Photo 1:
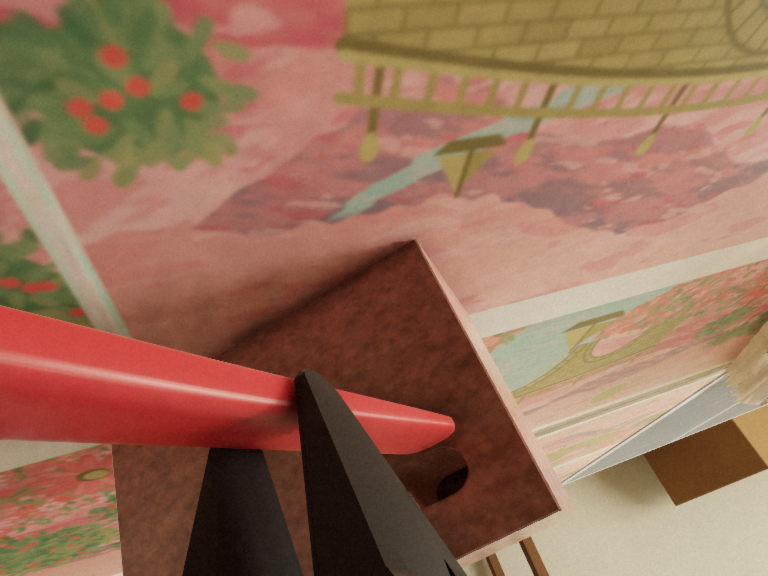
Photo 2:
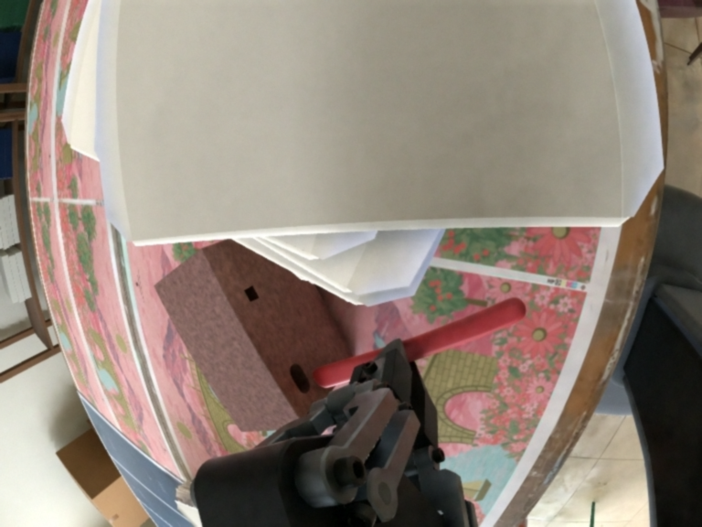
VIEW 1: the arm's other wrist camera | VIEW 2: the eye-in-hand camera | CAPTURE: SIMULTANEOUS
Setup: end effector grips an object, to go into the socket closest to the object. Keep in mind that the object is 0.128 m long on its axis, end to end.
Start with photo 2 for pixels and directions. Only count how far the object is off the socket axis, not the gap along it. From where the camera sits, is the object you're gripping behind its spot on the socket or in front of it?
Behind

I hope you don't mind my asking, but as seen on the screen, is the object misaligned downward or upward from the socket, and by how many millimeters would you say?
Downward, 2.7 mm

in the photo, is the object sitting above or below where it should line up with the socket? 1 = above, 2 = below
2

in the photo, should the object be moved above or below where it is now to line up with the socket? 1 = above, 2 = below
1

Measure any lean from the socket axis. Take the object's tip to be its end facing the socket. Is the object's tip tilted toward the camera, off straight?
No.

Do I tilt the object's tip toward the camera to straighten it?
Yes.

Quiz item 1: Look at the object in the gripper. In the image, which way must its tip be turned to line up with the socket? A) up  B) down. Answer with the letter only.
A

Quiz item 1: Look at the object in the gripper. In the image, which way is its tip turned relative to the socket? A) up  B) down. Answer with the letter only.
B
